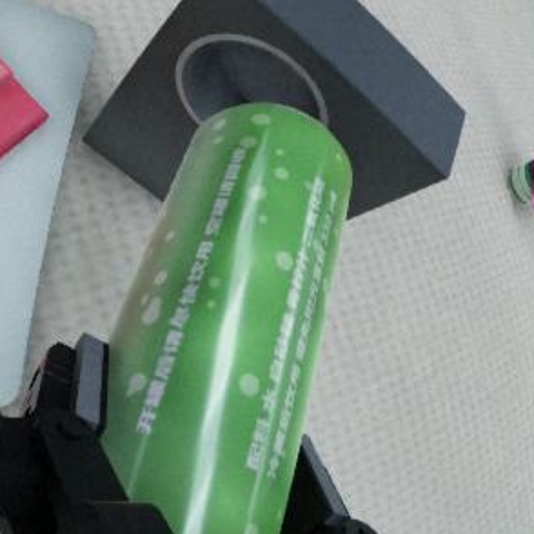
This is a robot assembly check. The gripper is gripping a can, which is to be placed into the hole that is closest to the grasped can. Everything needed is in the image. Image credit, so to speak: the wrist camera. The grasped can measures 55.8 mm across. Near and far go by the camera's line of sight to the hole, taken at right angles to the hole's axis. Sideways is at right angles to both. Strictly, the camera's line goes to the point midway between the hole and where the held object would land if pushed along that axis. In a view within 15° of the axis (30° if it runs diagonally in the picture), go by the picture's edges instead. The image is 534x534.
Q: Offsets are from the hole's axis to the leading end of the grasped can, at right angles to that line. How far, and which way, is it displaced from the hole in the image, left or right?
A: 18.1 mm right
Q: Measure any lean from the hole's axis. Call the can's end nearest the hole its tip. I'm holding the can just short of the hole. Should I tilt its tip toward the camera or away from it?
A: Toward the camera.
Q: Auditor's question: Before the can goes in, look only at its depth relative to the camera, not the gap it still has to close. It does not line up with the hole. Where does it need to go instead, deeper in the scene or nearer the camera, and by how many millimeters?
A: Deeper in the scene, 14.6 mm
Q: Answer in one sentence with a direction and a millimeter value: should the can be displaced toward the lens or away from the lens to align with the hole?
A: It should be displaced 14.6 mm away from the lens.
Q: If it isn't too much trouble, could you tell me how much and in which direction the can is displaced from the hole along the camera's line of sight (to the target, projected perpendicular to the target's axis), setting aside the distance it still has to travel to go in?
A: 14.6 mm toward the camera
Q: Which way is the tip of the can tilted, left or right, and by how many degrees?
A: Left, 8 degrees
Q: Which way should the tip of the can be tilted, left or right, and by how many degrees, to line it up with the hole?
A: Right, 8 degrees
